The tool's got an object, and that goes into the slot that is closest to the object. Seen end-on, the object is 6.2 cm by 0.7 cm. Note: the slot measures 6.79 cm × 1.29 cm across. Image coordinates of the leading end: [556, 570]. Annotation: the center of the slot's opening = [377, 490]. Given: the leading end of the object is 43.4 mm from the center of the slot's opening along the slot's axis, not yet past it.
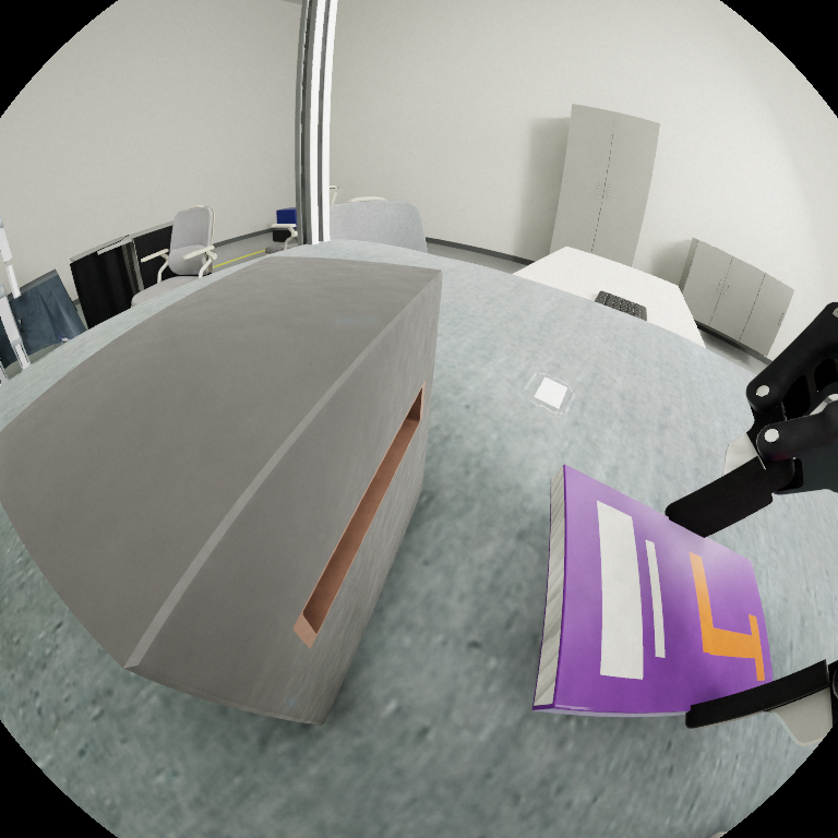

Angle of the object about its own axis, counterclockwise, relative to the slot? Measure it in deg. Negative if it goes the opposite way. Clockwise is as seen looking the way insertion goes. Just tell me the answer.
0

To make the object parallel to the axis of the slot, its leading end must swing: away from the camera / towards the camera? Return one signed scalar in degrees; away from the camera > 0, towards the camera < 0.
16
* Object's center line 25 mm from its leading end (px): [629, 595]
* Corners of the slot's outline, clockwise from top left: [422, 386], [419, 421], [316, 634], [302, 613]
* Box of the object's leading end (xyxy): [530, 463, 564, 710]
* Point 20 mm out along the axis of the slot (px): [463, 514]
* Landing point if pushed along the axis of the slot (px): [368, 522]
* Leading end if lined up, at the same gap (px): [565, 537]
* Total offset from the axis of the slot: 8 mm
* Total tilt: 18 degrees
